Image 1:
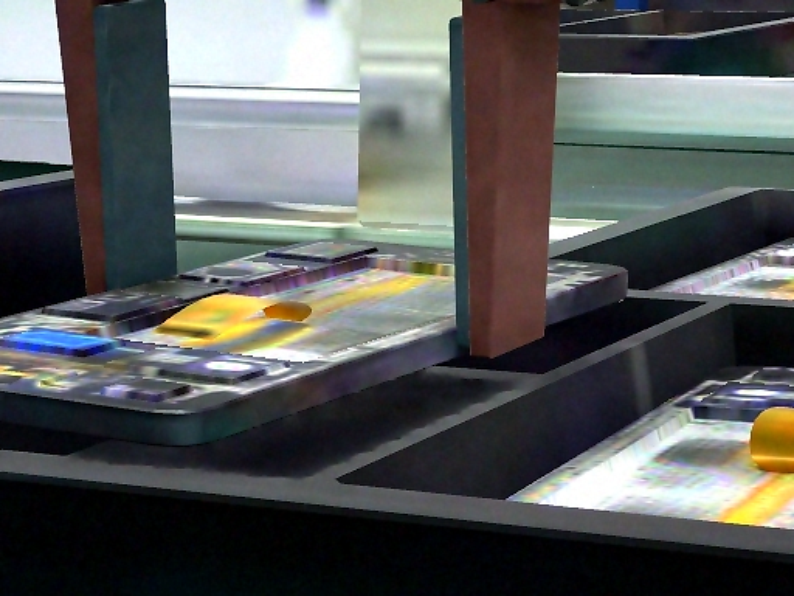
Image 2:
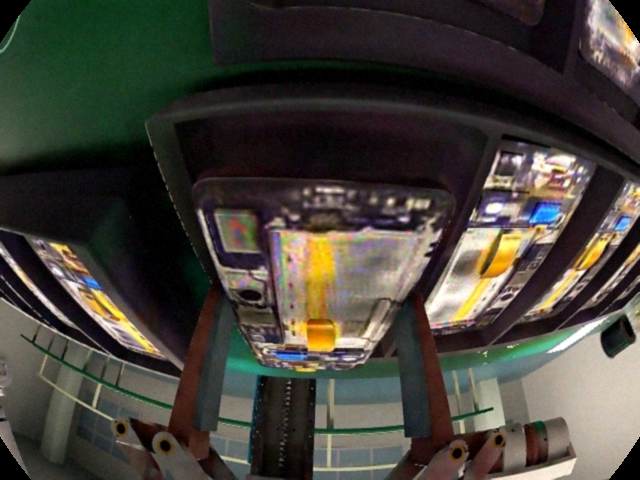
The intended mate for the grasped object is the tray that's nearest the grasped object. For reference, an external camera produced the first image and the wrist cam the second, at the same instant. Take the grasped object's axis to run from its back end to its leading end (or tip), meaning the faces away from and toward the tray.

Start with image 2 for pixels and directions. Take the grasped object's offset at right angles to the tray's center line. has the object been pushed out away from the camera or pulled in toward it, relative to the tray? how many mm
pushed out away from the camera, 7.2 mm

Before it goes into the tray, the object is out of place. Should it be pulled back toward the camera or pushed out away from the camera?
Pulled back

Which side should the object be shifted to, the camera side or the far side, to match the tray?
The camera side, 7.2 mm.

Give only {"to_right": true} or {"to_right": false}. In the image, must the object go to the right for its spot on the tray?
{"to_right": true}

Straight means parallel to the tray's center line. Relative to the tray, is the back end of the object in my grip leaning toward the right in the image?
Yes

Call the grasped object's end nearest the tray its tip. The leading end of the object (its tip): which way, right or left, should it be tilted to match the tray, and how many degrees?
Right, 1.6°

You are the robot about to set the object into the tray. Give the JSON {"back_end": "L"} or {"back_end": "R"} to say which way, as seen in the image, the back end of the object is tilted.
{"back_end": "R"}

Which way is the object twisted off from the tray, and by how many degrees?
Clockwise, 3.5°

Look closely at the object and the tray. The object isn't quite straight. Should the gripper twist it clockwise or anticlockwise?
anticlockwise
